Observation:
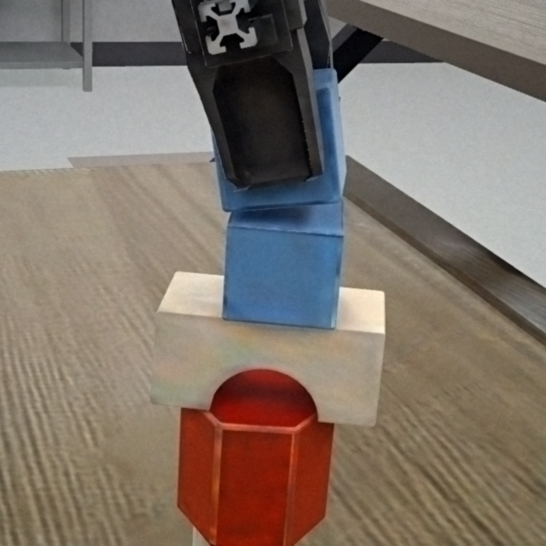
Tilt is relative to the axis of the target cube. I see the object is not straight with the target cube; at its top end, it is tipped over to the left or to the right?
It is tipped to the left.
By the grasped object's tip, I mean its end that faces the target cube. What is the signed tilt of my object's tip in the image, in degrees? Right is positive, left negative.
11°
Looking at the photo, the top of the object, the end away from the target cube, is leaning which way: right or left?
left
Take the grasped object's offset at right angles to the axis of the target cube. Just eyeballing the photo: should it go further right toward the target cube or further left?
It should go further right.
